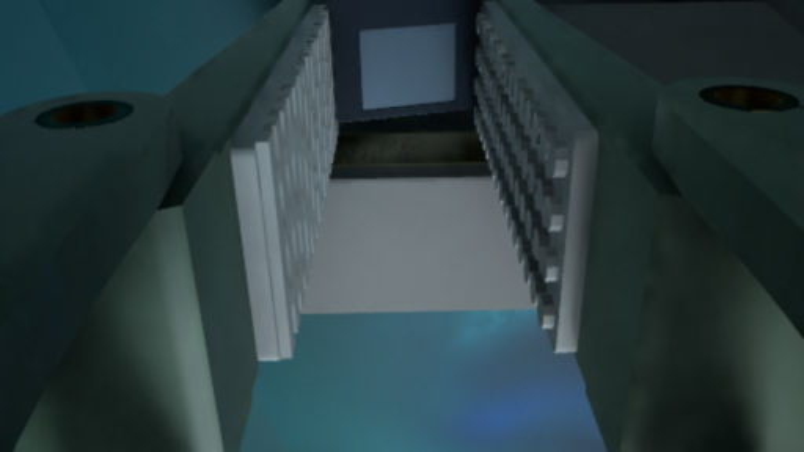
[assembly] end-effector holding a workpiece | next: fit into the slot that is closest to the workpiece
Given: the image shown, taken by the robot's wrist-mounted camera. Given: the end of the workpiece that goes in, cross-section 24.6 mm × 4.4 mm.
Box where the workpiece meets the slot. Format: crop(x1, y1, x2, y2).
crop(290, 0, 600, 310)
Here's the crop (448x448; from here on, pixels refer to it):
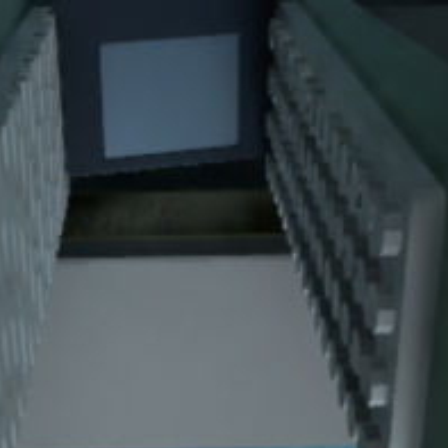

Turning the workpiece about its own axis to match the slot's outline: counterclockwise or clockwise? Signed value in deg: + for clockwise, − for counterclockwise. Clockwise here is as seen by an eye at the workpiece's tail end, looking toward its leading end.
15

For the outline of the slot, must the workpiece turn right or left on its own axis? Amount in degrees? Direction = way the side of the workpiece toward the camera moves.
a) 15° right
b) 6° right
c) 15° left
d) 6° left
c

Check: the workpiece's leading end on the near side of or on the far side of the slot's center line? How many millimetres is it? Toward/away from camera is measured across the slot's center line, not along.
0.4 mm to the near side

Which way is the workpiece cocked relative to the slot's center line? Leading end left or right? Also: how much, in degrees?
1° right

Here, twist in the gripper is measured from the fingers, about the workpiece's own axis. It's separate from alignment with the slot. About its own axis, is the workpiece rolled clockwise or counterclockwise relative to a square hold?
Counterclockwise

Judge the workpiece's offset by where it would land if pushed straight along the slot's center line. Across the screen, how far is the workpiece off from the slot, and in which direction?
0.7 mm to the left

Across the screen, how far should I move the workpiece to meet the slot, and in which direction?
0.7 mm to the right

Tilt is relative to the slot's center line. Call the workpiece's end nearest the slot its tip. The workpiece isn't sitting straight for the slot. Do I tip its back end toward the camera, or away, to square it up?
Toward

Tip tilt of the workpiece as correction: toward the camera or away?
As correction, the tip should be tilted 11° away from the camera.

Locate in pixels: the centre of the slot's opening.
[173, 213]

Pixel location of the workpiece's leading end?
[167, 161]

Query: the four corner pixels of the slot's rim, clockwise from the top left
[52, 194], [291, 190], [301, 233], [47, 237]

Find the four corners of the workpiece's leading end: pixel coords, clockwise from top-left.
[61, 166], [258, 145], [271, 155], [69, 177]

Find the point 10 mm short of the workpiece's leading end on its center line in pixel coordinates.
[165, 76]

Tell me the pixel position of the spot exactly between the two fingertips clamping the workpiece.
[166, 103]

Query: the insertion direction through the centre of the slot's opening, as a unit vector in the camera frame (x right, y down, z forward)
[0.01, 0.79, 0.61]

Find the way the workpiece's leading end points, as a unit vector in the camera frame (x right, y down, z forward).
[0.02, 0.90, 0.44]

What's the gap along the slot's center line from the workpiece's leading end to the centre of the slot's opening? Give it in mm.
7.4 mm

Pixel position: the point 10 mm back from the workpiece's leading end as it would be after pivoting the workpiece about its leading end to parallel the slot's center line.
[167, 82]

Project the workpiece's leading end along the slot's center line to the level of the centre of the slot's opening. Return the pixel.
[167, 214]
